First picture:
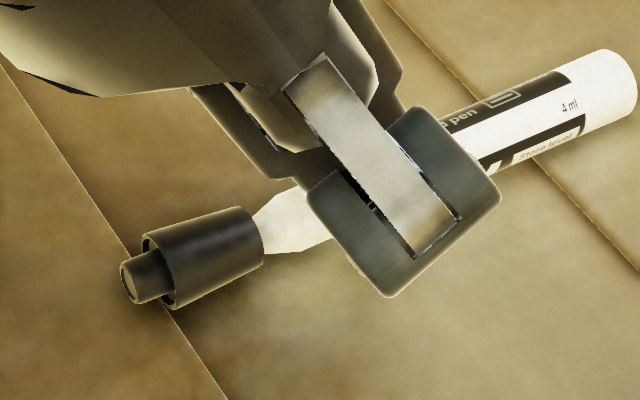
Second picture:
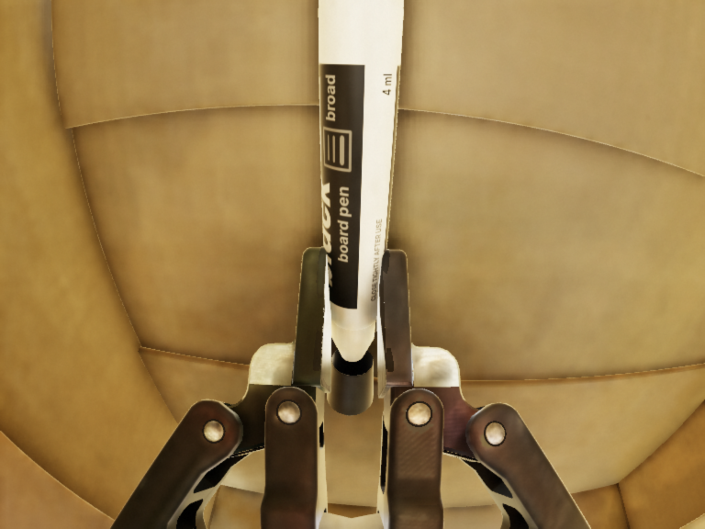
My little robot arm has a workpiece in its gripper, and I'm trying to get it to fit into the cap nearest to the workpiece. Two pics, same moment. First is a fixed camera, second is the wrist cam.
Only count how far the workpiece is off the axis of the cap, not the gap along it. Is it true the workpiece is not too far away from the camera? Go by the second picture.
No
